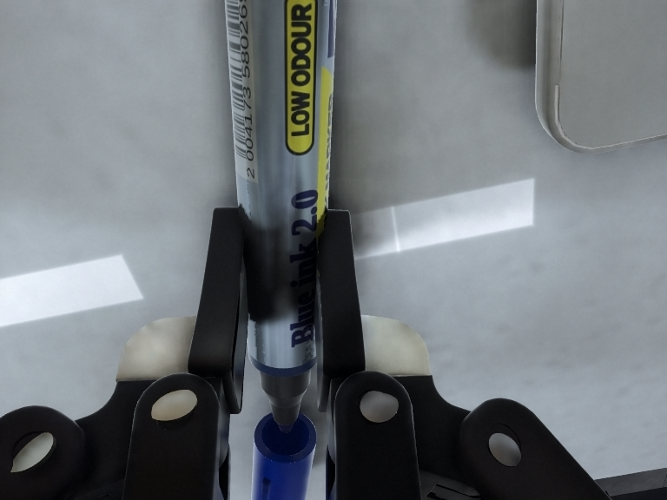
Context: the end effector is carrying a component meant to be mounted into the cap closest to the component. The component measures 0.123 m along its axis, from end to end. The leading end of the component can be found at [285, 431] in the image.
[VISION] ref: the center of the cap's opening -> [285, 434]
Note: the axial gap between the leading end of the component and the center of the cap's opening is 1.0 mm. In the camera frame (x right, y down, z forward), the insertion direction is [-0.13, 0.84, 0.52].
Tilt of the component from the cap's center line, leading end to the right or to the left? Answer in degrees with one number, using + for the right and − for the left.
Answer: 5
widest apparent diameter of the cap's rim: 48 px
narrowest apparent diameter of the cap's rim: 41 px
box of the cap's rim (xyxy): [261, 414, 309, 455]
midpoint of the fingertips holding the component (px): [284, 237]
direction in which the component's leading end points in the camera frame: [-0.05, 0.85, 0.53]
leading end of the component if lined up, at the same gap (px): [286, 432]
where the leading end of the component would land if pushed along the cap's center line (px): [285, 433]
